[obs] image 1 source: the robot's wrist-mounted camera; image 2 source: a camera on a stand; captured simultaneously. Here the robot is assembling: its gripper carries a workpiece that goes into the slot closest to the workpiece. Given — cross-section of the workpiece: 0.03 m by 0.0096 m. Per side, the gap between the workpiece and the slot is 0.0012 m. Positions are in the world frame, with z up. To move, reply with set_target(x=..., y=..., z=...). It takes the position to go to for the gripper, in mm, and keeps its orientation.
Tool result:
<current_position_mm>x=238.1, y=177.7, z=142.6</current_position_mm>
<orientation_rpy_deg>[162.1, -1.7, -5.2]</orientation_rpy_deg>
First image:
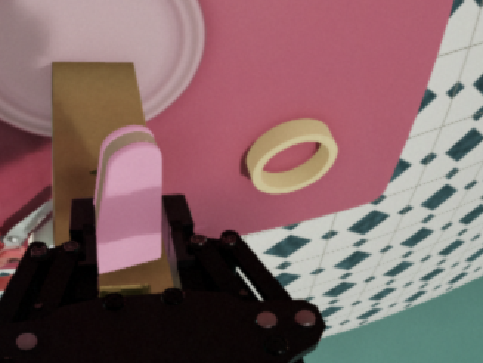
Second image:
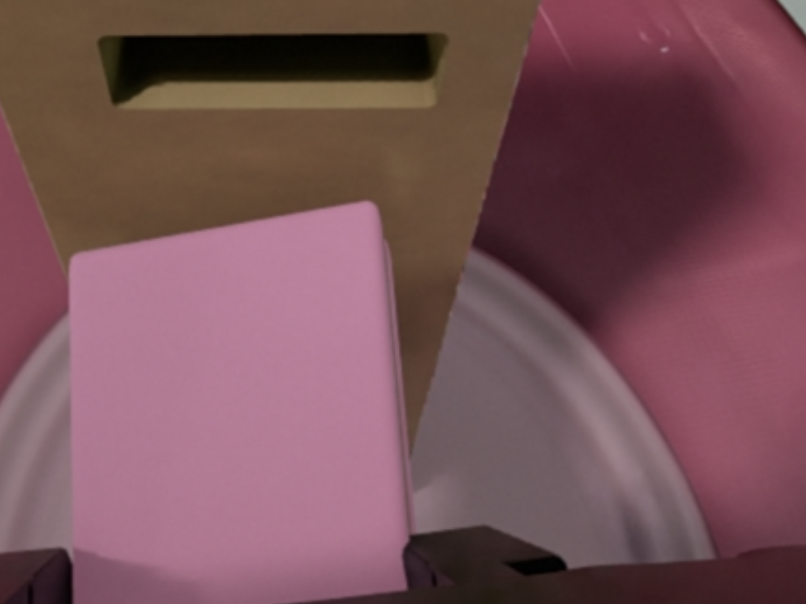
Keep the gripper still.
set_target(x=238.1, y=177.7, z=142.6)
